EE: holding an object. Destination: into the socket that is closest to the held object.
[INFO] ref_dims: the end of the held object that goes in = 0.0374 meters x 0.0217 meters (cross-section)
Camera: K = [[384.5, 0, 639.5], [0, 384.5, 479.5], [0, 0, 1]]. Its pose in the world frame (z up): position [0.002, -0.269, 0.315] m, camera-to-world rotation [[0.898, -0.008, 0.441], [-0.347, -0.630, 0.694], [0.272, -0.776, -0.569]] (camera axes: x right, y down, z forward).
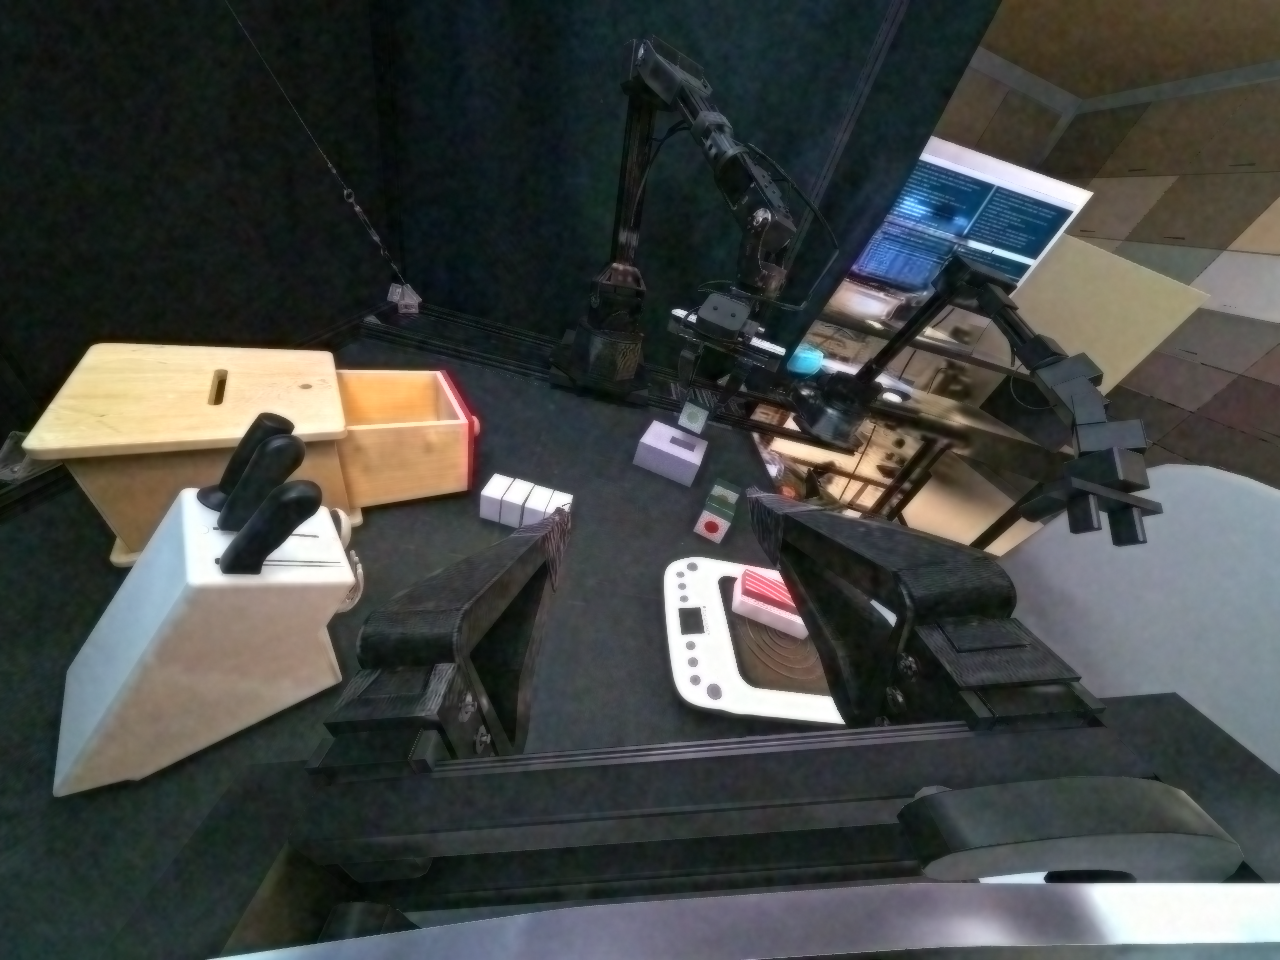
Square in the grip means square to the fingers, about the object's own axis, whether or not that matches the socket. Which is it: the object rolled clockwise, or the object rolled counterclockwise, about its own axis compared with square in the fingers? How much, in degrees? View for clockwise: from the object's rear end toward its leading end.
clockwise, 4°

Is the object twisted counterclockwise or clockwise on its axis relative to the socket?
clockwise

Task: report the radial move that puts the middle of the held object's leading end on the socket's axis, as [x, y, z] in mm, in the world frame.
[-3.5, -1.6, 0.0]

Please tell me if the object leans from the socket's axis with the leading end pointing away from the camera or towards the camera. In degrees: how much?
towards, 1°

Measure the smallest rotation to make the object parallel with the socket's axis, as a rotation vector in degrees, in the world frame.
[1, -1, 0]

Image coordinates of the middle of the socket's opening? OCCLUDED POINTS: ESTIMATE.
[682, 443]

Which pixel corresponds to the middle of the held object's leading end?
[690, 427]

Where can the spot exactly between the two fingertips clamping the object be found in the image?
[695, 412]

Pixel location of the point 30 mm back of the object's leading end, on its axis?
[697, 409]

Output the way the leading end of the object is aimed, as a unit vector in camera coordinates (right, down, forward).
[-0.28, 0.79, 0.55]

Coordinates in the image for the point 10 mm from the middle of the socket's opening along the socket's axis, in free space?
[684, 438]

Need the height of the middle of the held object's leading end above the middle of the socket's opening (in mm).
29.0 mm

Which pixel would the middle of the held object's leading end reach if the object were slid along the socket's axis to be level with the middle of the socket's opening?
[684, 443]
